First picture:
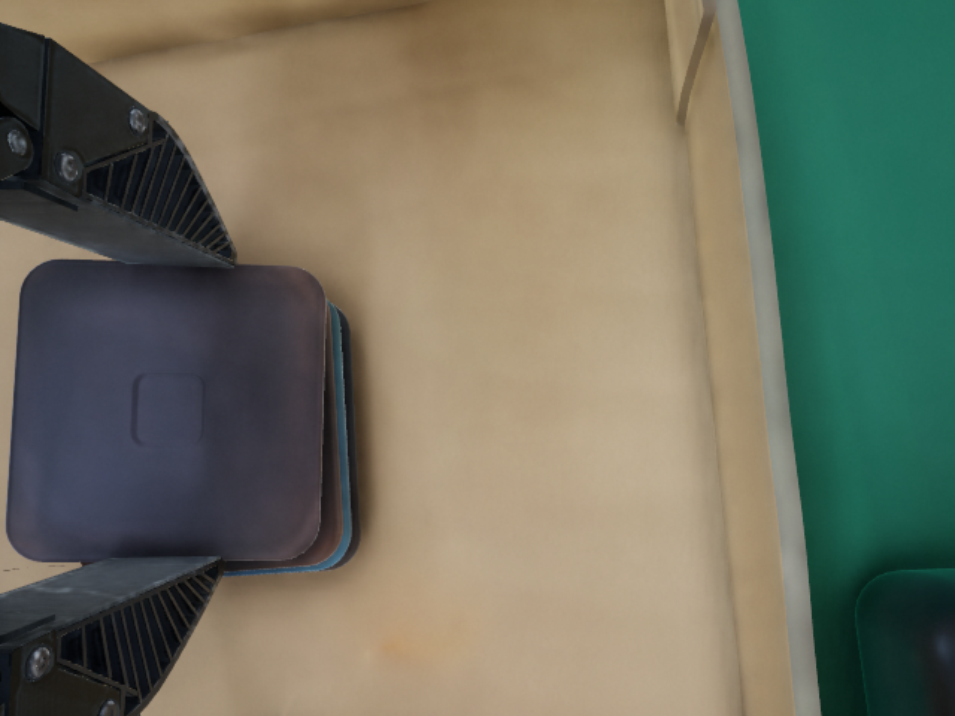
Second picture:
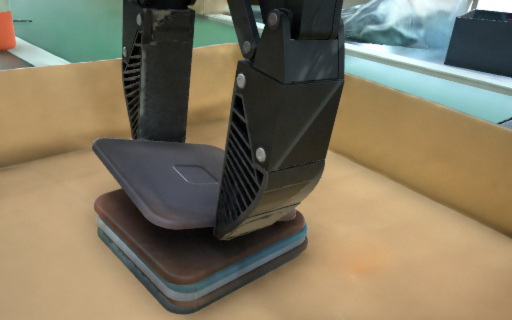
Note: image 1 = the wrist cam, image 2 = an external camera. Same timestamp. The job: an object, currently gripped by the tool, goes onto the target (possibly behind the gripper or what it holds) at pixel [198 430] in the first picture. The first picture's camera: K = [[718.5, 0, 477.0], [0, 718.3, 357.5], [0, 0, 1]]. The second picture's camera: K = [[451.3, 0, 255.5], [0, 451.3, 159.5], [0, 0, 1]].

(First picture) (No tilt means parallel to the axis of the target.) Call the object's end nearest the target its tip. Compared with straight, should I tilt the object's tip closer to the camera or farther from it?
Closer to the camera.
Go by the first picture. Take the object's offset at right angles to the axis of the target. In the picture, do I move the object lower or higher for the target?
Move it lower in the picture.
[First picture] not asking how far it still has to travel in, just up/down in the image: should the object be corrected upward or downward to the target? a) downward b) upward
a
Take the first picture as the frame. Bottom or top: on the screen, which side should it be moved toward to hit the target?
bottom
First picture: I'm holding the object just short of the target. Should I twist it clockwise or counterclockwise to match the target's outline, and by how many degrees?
Counterclockwise, 6 degrees.
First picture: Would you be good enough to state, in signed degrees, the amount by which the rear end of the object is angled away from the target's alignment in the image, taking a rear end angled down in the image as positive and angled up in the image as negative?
+2°
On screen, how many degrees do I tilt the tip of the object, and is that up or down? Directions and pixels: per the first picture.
2°, down
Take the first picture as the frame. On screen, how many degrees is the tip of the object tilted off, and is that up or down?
2°, up
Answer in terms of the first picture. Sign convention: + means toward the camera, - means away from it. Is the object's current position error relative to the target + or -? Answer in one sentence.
The error is -.
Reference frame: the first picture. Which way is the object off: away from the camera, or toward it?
away
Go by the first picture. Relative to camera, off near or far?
Far
